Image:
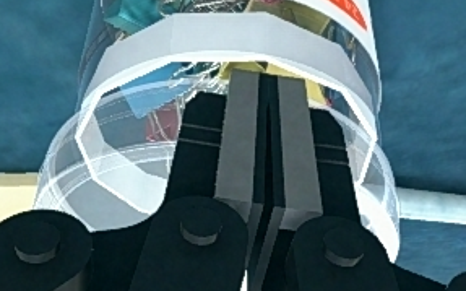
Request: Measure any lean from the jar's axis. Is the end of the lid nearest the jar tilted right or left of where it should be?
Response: right

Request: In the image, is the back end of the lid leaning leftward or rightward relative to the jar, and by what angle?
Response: Leftward, 1.8°

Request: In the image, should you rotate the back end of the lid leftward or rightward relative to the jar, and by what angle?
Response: Rightward, 1.8°

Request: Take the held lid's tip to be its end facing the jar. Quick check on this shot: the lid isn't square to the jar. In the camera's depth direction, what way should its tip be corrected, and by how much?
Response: Toward the camera, 2.2°

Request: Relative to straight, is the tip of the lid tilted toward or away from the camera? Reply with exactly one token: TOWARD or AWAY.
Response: AWAY

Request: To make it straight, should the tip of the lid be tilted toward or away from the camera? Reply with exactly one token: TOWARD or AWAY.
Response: TOWARD

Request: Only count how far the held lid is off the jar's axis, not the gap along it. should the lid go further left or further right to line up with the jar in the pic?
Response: further right
